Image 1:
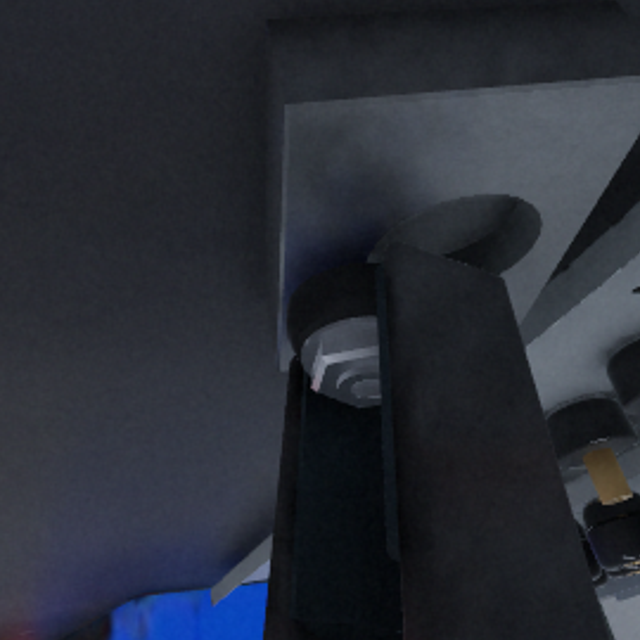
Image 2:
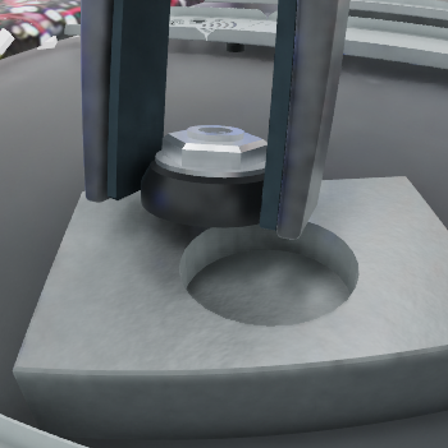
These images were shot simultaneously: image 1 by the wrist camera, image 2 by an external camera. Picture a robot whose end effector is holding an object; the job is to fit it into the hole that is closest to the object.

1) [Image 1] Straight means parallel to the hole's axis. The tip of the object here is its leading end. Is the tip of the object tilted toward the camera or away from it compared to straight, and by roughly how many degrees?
Away from the camera, 8°
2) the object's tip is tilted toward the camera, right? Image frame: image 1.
no
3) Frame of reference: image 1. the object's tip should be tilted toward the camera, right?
yes
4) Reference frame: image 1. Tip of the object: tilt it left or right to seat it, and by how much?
Left by 9°
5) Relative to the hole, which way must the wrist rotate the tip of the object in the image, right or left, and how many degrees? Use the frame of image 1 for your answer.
Left, 9 degrees
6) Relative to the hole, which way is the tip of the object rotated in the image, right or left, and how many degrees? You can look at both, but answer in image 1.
Right, 9 degrees
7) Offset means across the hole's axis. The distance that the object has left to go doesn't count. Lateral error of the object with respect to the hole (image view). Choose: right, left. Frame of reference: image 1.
Left
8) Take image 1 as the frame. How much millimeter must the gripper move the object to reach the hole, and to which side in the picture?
19 mm to the right
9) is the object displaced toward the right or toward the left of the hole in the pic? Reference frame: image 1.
toward the left
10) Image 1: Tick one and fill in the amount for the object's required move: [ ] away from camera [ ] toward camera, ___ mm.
Toward camera, 4 mm
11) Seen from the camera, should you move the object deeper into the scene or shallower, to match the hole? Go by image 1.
Shallower
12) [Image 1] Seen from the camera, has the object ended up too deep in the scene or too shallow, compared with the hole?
Too deep
